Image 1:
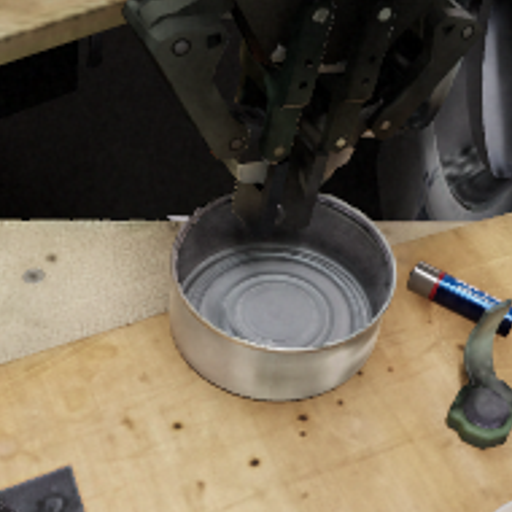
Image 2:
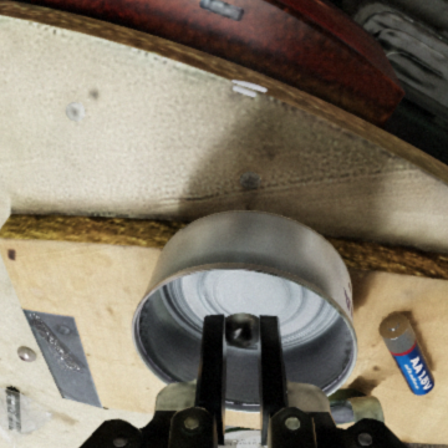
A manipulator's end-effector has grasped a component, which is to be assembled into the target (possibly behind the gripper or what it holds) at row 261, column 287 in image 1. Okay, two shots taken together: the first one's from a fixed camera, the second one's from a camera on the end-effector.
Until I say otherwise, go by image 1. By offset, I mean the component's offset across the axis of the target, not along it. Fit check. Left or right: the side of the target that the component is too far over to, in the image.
Left
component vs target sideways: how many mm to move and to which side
11 mm, right
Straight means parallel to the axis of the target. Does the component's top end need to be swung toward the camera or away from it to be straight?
The top end needs to be swung toward the camera.
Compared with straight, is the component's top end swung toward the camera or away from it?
The top end is swung away from the camera.
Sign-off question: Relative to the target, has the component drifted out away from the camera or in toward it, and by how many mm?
Out away from the camera, 18 mm
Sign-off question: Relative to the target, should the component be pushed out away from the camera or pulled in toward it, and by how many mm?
In toward the camera, 18 mm
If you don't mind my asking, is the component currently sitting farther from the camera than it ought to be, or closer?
farther
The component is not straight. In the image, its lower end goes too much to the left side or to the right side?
left
